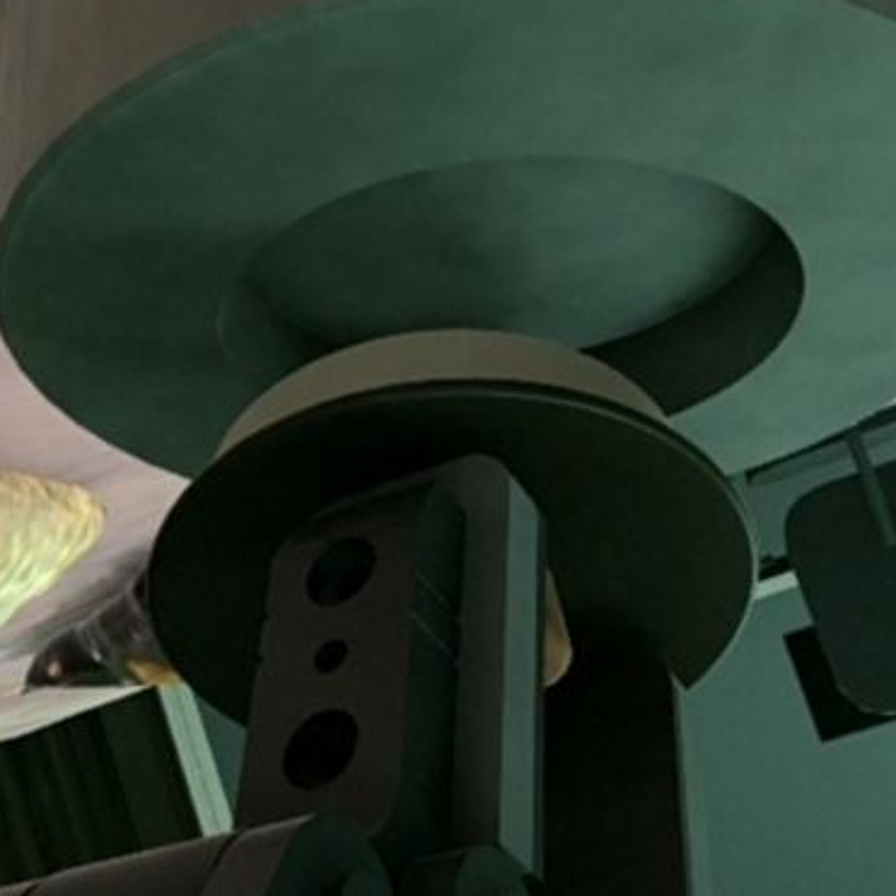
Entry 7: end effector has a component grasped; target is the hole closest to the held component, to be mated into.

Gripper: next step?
Tilt the component's back end 19° farther from the camera, pivoting on its leading end. Shift the component 8 mm right and 5 mm closer to the camera. Then guide it straight in.
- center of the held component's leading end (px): (446, 507)
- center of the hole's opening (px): (510, 330)
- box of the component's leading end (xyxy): [205, 325, 686, 649]
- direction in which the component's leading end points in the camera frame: [-0.05, -0.77, 0.64]
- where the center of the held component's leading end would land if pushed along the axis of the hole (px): (437, 358)
